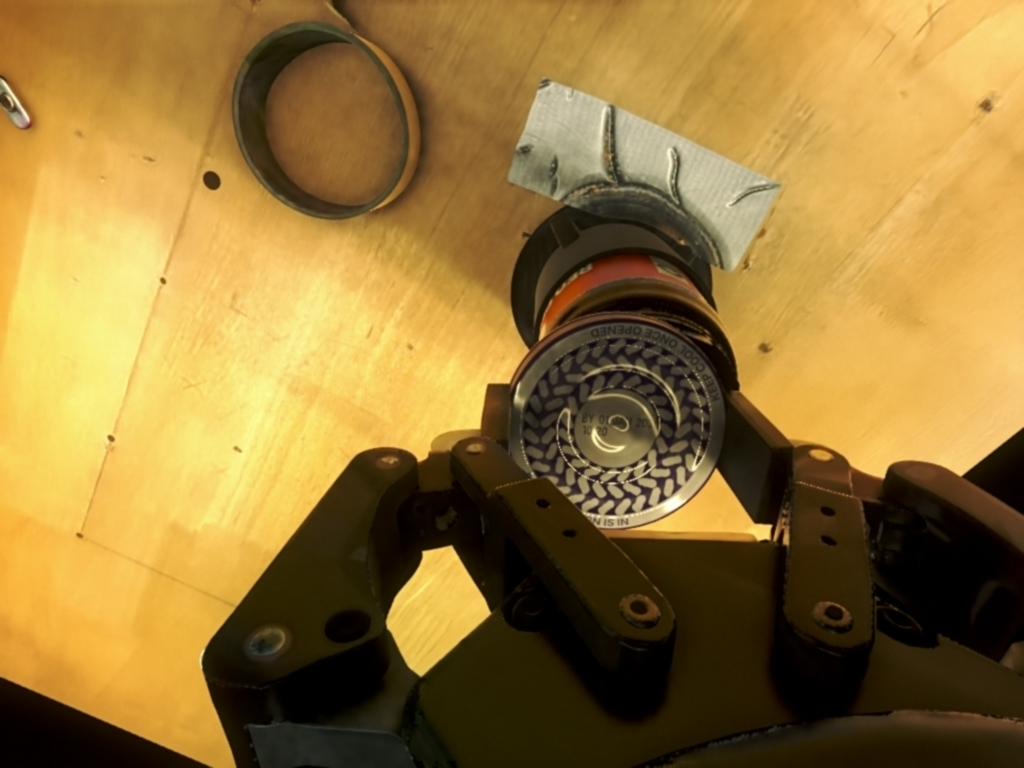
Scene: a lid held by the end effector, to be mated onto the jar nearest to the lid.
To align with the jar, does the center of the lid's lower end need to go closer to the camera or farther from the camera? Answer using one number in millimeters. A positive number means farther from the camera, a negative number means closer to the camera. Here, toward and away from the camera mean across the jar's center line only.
4.6
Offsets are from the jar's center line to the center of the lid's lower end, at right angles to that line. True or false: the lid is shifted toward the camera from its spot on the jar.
True
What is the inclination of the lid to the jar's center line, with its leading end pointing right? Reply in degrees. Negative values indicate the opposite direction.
-7.5
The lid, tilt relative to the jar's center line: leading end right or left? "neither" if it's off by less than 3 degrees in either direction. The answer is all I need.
left
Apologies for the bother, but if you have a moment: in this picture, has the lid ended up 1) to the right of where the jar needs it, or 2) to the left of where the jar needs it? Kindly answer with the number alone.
2
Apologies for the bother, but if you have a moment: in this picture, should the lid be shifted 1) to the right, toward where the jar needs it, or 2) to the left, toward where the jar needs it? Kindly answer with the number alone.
1
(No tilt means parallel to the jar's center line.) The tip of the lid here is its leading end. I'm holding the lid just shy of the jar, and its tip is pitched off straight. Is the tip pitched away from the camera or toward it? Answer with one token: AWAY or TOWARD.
AWAY
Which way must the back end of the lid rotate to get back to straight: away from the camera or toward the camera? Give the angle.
Away from the camera, 9.1°
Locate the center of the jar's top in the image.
(643, 415)
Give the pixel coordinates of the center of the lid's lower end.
(610, 420)
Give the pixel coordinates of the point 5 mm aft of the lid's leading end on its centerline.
(613, 425)
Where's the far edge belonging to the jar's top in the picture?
(659, 490)
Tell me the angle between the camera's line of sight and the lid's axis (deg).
20.9
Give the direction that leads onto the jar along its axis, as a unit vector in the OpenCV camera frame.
[0.09, -0.43, 0.90]
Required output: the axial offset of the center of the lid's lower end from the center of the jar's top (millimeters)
7.3
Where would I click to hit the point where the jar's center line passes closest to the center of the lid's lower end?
(647, 426)
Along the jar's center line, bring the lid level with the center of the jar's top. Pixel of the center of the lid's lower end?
(608, 408)
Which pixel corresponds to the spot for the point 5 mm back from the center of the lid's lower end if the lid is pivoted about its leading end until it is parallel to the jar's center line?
(611, 428)
